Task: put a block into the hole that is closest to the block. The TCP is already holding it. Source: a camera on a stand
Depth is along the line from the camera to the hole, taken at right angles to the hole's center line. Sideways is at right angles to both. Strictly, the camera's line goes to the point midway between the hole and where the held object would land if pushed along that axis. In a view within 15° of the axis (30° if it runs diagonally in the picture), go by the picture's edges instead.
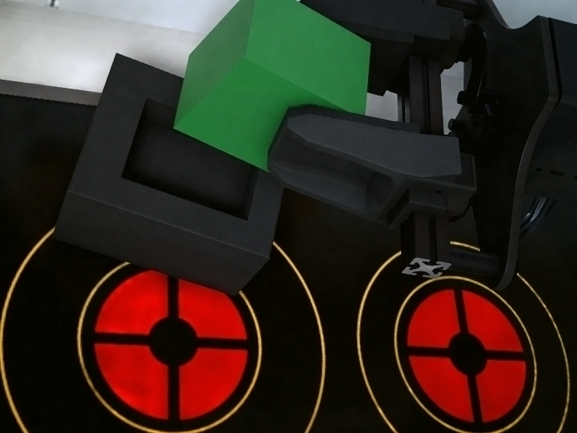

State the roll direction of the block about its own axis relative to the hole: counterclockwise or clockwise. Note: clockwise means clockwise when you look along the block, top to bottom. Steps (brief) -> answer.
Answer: Across its bottom, its midline runs from [181, 90] to [288, 142]
Matched to the hole, that would run from [181, 87] to [288, 145]
So it's rolled about 3° counterclockwise
Final answer: counterclockwise
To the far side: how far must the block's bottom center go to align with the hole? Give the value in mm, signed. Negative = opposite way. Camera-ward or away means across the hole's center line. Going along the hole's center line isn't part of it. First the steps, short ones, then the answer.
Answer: Bottom at [236, 117], hole at [196, 158]
Gap along the axis ≈ 23.4 mm
Pushed straight in, it lands at [213, 154]
Its miss has a component of 11.9 px to the far side
Scale that way ≈ 2.65 px/mm
Offset = 11.9 / 2.65 = 4.5 mm
Final answer: -4.5
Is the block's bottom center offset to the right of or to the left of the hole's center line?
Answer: right
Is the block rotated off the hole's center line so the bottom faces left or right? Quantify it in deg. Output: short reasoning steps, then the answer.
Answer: Bottom at [236, 117]
30 mm back along its center line: [293, 66]
If it were straight, that would be at [271, 59]
The difference has a component of 22.6 px right
At about 3.78 px/mm, that's 22.6 / 3.78 = 6.0 mm
Its top leans asin(6.0 / 30) = 12° that way, so its bottom points left
Final answer: 12° left
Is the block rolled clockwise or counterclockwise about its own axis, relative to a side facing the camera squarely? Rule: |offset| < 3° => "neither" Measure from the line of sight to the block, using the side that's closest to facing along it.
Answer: counterclockwise
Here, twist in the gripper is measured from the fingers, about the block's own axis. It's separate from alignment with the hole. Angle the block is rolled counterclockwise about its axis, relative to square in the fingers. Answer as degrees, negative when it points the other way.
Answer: -4
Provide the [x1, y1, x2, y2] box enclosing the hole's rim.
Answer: [120, 97, 265, 220]
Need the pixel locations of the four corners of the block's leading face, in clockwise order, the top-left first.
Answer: [189, 54], [293, 107], [283, 179], [172, 128]
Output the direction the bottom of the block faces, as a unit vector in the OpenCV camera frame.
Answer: [-0.56, 0.37, 0.75]
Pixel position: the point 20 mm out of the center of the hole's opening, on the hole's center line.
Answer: [214, 126]
